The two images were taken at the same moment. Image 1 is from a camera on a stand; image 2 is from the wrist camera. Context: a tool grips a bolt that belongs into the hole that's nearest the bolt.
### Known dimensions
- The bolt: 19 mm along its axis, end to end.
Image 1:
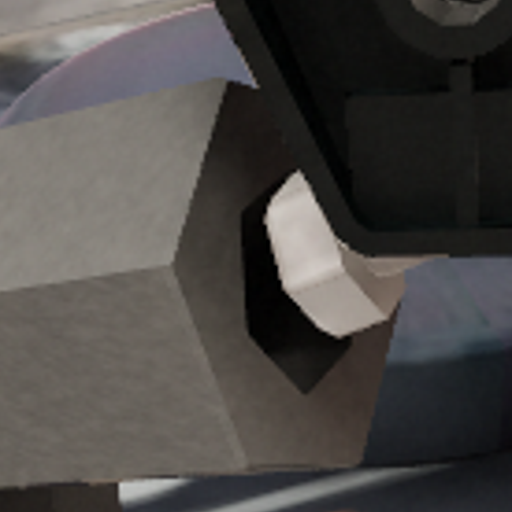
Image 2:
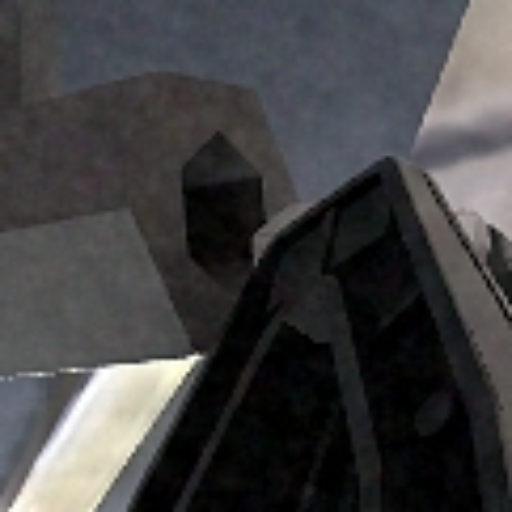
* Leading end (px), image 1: [304, 260]
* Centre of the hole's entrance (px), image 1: [298, 282]
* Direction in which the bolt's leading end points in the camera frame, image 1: [-0.84, 0.24, 0.49]
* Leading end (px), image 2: [287, 266]
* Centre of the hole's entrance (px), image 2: [226, 213]
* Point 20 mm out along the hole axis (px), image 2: [447, 175]
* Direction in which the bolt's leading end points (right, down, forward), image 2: [-0.74, 0.10, 0.67]
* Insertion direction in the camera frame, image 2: [-0.88, 0.13, 0.46]
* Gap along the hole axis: 3.9 mm
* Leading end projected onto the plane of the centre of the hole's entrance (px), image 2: [248, 272]
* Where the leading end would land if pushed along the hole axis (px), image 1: [248, 269]
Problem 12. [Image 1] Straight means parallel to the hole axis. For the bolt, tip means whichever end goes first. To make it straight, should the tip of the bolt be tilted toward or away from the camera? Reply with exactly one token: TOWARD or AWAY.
AWAY
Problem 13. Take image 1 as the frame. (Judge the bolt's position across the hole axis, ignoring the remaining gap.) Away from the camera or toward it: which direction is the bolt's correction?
Away from the camera.
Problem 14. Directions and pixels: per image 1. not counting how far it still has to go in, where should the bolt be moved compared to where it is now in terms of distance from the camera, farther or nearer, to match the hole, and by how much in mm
farther, 5.2 mm
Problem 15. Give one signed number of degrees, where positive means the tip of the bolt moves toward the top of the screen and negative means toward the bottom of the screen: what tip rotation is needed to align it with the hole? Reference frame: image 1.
12
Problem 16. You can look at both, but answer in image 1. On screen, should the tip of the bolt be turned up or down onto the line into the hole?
up
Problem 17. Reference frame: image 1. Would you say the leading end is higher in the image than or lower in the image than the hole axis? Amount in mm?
Higher, 1.2 mm
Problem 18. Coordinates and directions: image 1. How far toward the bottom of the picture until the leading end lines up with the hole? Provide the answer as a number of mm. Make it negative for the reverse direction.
+1.2
